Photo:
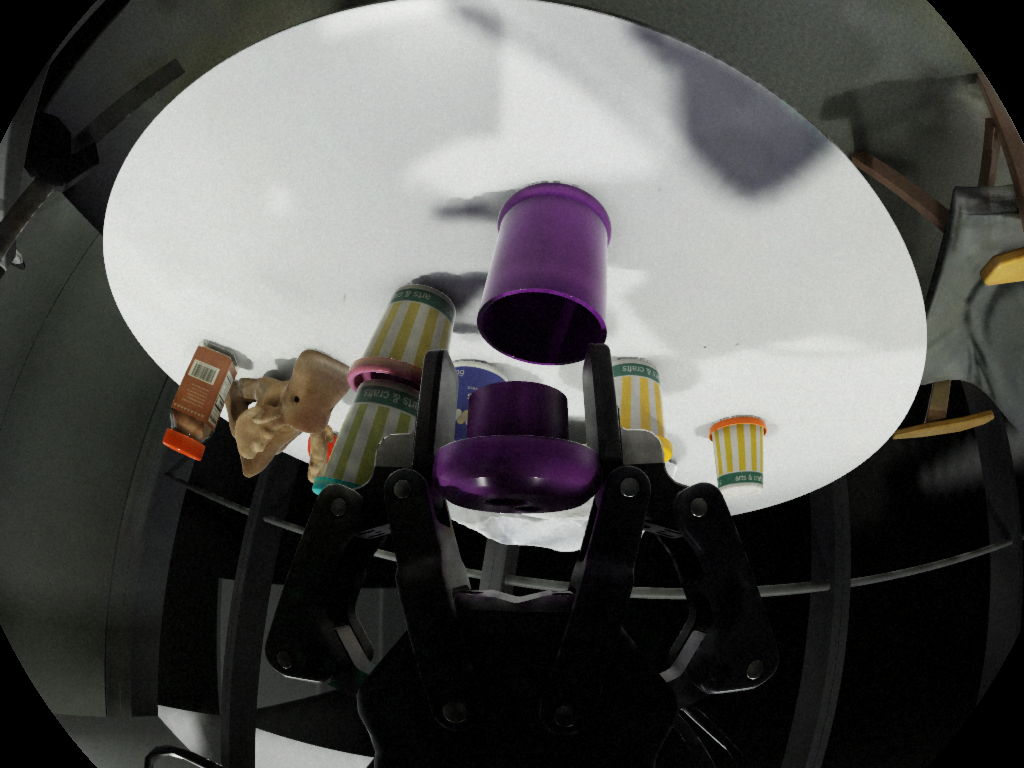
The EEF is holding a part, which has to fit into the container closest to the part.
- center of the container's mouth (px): [541, 332]
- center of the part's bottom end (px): [518, 403]
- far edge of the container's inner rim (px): [536, 362]
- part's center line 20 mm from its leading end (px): [517, 469]
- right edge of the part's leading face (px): [567, 404]
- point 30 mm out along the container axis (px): [529, 417]
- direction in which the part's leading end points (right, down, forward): [0.02, -0.89, 0.45]

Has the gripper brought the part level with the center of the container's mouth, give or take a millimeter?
no
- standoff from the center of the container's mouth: 26.1 mm
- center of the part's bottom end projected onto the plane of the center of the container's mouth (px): [529, 331]
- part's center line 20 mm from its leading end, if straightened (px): [507, 468]

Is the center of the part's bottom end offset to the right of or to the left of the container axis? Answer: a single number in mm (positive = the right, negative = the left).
-3.8

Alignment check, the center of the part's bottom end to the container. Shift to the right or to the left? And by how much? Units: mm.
3.8 mm right

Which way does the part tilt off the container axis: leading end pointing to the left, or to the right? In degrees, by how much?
7° left

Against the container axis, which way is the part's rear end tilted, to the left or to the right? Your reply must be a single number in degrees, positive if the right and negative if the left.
7

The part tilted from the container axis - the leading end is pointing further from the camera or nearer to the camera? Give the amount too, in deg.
0°
